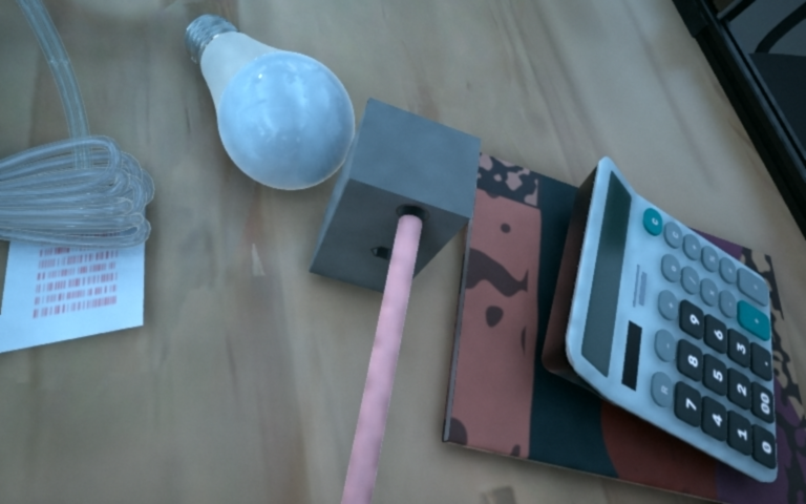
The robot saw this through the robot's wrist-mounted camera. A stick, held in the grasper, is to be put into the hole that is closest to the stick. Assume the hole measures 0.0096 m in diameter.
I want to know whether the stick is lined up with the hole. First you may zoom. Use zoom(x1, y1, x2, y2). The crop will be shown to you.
zoom(360, 170, 480, 290)
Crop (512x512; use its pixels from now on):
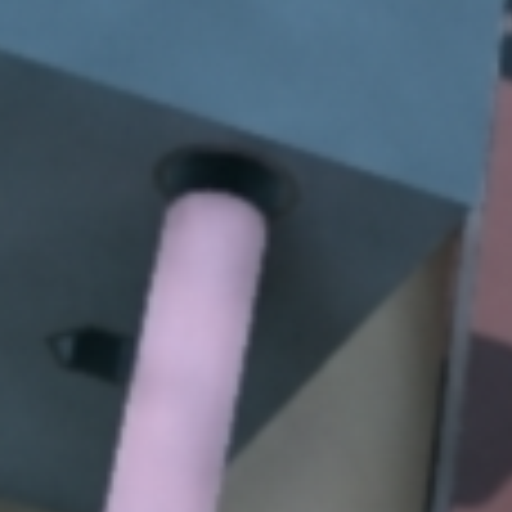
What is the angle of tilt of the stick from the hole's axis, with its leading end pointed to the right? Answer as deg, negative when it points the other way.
1
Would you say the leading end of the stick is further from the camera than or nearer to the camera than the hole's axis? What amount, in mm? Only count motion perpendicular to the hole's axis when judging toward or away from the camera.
0.4 mm further
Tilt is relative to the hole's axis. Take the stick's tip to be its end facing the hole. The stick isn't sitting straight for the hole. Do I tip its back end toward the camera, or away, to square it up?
Toward
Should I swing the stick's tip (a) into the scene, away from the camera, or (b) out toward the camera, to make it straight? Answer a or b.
a
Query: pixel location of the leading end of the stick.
[219, 204]
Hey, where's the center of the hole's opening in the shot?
[226, 185]
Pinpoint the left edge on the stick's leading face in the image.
[171, 195]
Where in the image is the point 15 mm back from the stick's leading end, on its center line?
[185, 381]
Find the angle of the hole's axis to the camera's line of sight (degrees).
58
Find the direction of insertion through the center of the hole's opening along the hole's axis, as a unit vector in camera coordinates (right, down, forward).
[0.16, -0.87, 0.47]
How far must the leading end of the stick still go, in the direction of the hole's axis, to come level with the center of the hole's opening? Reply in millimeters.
1.6 mm
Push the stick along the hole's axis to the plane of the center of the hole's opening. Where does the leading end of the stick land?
[223, 187]
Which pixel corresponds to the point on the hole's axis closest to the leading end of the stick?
[223, 202]
